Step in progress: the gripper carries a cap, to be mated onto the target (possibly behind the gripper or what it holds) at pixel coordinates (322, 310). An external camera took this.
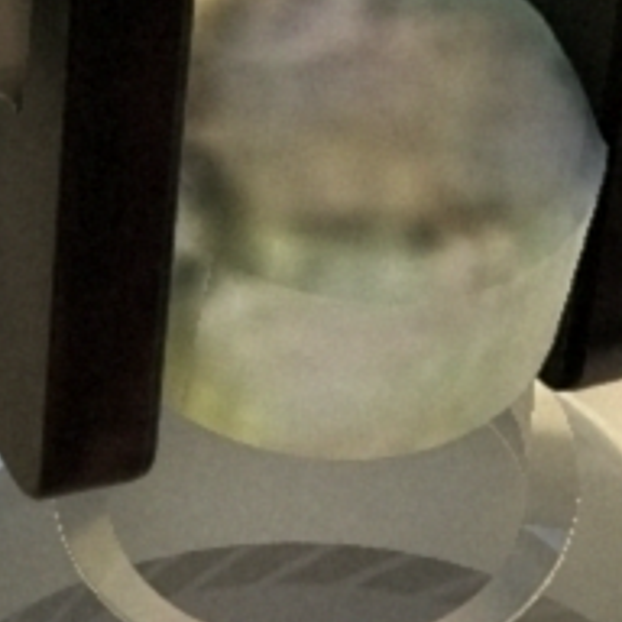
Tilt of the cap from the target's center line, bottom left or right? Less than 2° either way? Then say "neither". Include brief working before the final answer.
Bottom at [315, 265]
10 mm back along its center line: [346, 141]
If it were straight, that would be at [319, 133]
The difference has a component of 26.6 px right
At about 18.92 px/mm, that's 26.6 / 18.92 = 1.4 mm
Its tail end leans asin(1.4 / 10) = 8° that way, so its bottom points left
Answer: Left

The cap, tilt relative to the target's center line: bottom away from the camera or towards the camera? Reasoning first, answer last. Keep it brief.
Bottom at [315, 265]
10 mm back along its center line: [346, 141]
If it were straight, that would be at [319, 133]
The difference has a component of 5.3 px towards the camera
At about 13.14 px/mm, that's 5.3 / 13.14 = 0.4 mm
Its tail end leans asin(0.4 / 10) = 2° that way, so its bottom points away from the camera
Answer: Away

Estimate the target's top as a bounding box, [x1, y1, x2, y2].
[104, 158, 539, 473]

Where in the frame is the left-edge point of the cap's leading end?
[67, 234]

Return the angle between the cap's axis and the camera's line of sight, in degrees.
43°

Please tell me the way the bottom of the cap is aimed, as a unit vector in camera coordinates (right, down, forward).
[-0.18, 0.68, 0.71]

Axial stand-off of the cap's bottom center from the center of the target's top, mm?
3.8 mm

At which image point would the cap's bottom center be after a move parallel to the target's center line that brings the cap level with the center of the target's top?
[313, 313]

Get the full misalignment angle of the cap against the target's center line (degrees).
8°
